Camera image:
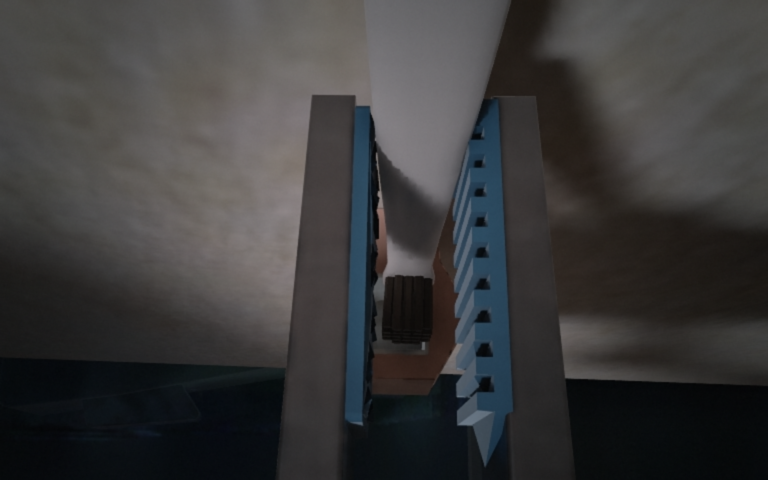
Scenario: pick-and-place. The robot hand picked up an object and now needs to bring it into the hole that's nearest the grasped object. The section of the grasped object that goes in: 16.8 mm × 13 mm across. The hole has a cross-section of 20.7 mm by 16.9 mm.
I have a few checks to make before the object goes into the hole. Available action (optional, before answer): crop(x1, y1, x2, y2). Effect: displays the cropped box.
crop(320, 220, 540, 440)
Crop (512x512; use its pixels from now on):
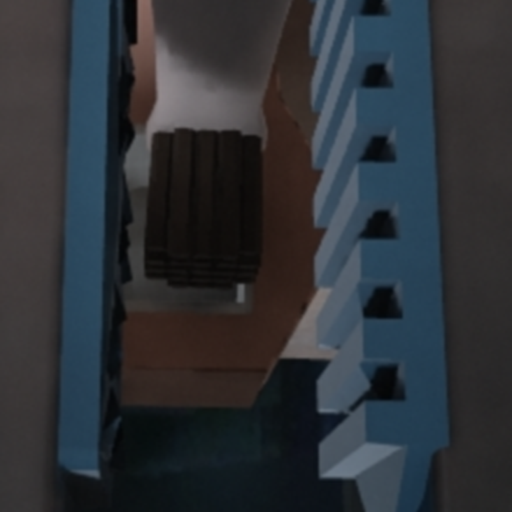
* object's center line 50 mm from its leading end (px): (215, 87)
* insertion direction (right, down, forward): [0.02, 0.31, 0.95]
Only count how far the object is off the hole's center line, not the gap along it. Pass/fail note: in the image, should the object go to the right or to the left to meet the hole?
To the left
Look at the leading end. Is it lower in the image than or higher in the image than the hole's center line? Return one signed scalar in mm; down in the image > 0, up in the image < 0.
+2.9
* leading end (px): (201, 218)
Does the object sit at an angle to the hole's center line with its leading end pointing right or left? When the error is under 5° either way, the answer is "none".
none
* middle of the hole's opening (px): (179, 215)
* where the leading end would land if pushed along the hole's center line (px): (200, 239)
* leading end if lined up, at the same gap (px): (179, 193)
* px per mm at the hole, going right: 8.3
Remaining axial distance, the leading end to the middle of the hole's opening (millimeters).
Can't tell exactly when looking along the axis: about 0 to 15 mm. A side view would settle it.
